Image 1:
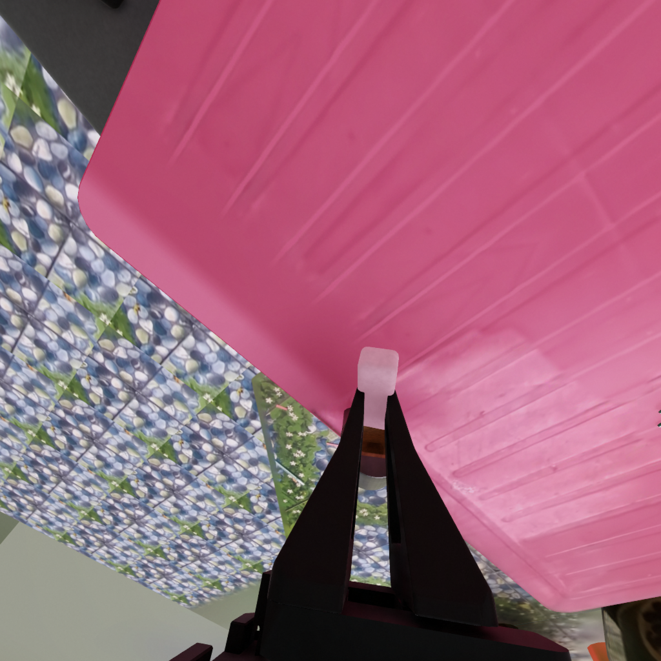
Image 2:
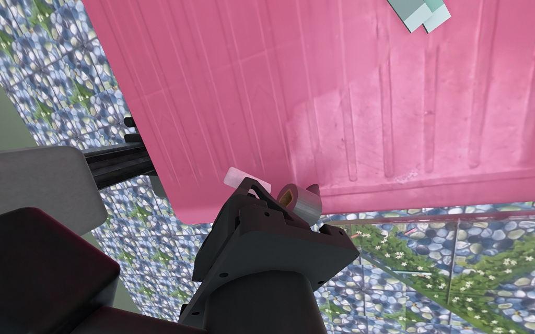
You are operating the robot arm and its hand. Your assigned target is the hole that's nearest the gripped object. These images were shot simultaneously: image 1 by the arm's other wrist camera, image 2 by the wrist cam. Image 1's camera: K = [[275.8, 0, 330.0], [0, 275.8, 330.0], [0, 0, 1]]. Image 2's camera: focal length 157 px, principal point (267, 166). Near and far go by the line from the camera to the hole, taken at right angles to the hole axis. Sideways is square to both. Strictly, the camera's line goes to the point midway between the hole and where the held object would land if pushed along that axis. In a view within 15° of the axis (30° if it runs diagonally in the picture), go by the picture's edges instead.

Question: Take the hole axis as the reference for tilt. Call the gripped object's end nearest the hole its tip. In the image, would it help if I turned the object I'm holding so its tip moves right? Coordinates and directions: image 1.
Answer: No
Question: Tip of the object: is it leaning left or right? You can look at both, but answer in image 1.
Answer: Right.
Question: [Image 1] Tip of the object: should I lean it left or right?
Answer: Left.
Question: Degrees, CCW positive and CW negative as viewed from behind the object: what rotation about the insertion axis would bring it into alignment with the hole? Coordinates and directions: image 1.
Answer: 6.9°
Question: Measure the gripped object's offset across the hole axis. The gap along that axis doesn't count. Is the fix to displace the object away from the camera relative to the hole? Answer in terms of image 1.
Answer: No
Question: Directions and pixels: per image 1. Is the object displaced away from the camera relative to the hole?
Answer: Yes
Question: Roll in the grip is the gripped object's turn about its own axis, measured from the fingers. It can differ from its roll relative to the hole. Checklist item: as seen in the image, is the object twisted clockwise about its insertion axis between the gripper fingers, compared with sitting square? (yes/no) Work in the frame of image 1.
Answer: Yes
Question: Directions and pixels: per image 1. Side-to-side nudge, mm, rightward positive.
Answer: 4.4 mm
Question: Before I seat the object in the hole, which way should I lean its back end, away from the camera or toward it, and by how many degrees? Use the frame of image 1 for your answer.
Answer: Toward the camera, by 6.5 degrees.
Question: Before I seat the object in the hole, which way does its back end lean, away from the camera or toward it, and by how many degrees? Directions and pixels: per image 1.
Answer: Away from the camera, by 6.5 degrees.
